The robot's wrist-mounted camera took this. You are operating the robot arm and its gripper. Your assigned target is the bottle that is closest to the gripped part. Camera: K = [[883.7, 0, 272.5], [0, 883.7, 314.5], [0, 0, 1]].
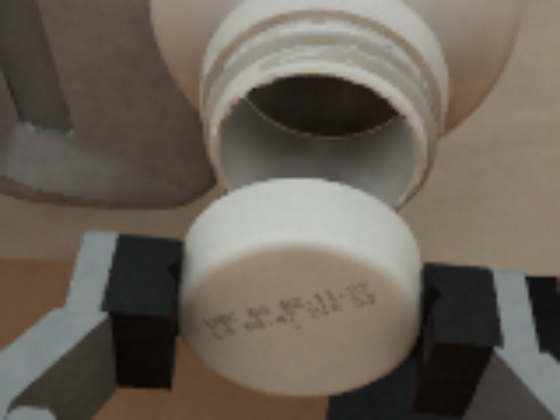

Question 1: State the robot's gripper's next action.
Tilt the gripped part's back end 3.1° left, pivoting on its leading end. Shift the gripped part 17.8 mm toward the camera. Then slide it straight on.
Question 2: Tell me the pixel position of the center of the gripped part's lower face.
(300, 268)
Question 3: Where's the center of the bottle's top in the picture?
(315, 160)
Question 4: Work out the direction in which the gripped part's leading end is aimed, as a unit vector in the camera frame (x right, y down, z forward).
[0.05, -0.75, 0.66]
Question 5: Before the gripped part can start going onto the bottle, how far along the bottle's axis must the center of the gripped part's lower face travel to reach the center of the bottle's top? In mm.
5.9 mm
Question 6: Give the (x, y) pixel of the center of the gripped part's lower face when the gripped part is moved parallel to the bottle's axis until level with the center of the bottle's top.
(303, 243)
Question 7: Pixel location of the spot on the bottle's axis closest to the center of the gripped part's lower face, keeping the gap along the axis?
(312, 186)
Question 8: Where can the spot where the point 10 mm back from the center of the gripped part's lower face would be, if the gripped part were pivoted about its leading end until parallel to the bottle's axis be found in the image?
(294, 315)
